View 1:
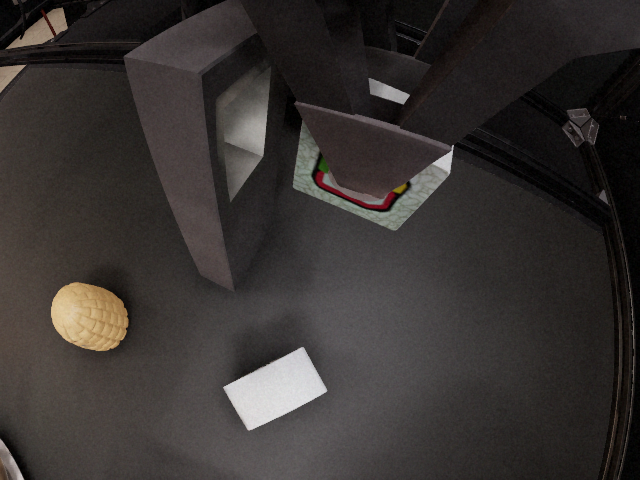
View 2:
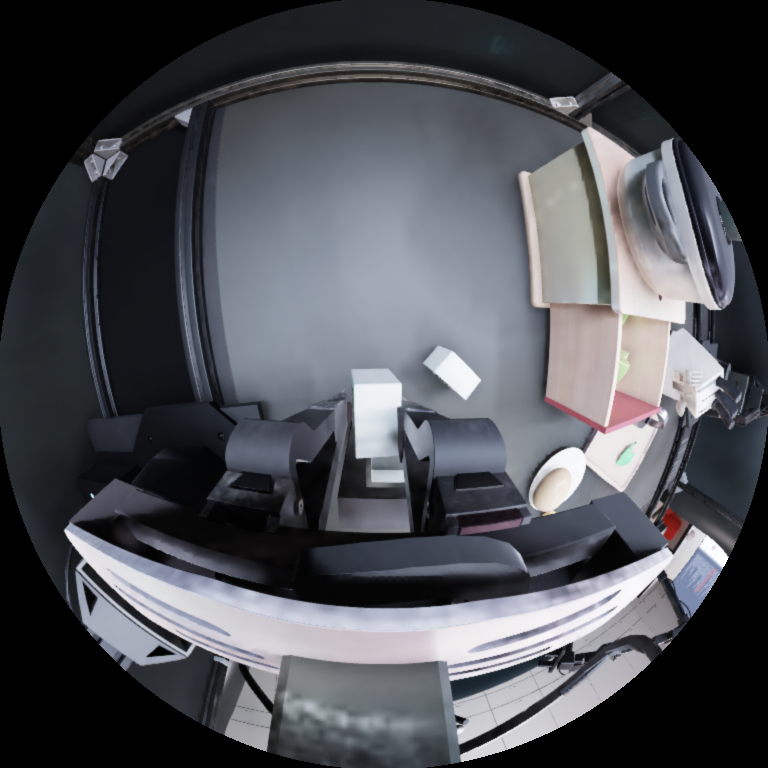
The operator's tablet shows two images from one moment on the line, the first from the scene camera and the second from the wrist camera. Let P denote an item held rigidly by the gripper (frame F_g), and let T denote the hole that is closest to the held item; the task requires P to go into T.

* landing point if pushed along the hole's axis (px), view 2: (372, 465)
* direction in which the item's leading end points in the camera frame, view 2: [-0.01, 0.97, 0.25]
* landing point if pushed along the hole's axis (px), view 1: (265, 112)
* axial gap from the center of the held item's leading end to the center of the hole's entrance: 14.6 mm
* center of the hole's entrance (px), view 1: (247, 138)
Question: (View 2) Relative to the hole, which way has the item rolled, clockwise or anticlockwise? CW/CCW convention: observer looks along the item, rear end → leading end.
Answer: anticlockwise
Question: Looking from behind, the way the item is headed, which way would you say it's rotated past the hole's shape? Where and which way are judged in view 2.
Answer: Counterclockwise.
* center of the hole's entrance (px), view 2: (391, 463)
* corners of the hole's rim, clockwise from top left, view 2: (371, 448), (408, 448), (416, 482), (370, 482)
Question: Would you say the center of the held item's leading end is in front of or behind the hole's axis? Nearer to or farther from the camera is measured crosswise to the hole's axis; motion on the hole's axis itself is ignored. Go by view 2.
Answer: in front
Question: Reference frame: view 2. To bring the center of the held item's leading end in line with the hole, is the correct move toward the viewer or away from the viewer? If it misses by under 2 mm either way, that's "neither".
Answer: away
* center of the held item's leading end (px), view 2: (373, 442)
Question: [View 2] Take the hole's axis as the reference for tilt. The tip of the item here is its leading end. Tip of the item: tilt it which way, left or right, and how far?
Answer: 2° to the left
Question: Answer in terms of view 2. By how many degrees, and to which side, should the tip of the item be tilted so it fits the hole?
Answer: 2° to the left
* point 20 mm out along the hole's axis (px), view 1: (312, 164)
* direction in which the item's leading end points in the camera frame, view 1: [-0.92, -0.39, -0.01]
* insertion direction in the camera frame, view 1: [-0.91, -0.41, 0.01]
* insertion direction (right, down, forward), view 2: [-0.04, 0.97, 0.25]
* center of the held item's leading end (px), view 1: (310, 129)
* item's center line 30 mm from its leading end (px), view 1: (406, 170)
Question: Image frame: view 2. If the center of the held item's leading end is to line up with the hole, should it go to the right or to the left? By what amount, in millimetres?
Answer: right, 10.4 mm
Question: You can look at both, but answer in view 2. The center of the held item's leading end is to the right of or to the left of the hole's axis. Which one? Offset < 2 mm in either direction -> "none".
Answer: left
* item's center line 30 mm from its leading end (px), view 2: (373, 387)
